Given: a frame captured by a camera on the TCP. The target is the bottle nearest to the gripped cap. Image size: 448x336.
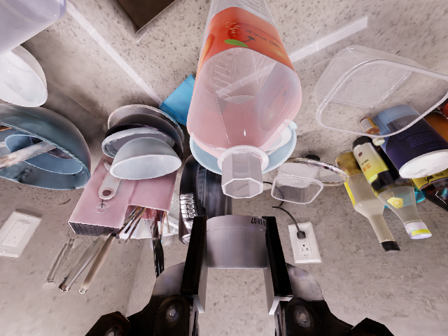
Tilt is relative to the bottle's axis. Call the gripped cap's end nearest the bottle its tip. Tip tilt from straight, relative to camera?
8° toward the camera.
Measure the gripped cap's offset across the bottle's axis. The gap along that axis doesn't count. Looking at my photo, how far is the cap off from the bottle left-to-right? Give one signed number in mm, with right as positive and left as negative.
-4.2 mm
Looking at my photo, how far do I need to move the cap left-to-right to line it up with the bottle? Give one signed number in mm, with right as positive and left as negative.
+4.2 mm
